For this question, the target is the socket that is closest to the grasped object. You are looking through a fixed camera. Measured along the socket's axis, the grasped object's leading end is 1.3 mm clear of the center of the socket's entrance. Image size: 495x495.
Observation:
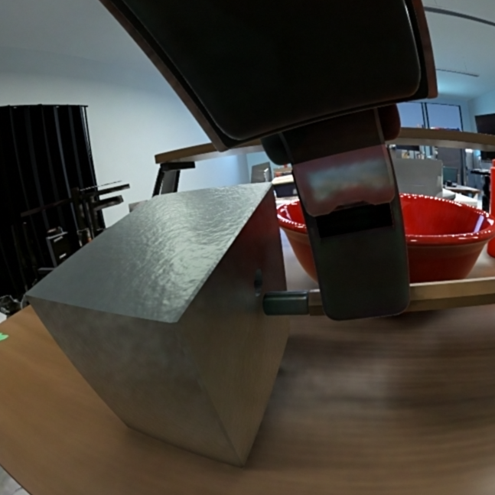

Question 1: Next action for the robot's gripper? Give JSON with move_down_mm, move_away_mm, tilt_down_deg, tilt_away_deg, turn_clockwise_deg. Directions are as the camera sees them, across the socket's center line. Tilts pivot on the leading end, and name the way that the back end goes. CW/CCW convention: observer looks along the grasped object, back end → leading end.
{"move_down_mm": -5.9, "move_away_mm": -3.8, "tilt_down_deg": 5, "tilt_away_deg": 3, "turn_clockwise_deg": 0}
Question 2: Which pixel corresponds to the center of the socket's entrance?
(258, 282)
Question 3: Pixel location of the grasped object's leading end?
(265, 304)
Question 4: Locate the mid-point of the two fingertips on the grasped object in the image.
(366, 303)
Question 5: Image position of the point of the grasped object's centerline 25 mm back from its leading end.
(354, 300)
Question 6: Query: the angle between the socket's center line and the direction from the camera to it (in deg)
73
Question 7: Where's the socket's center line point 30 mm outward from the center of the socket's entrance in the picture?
(370, 286)
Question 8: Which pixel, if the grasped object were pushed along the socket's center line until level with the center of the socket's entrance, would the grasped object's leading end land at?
(261, 303)
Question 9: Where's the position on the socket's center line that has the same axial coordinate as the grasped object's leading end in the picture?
(262, 282)
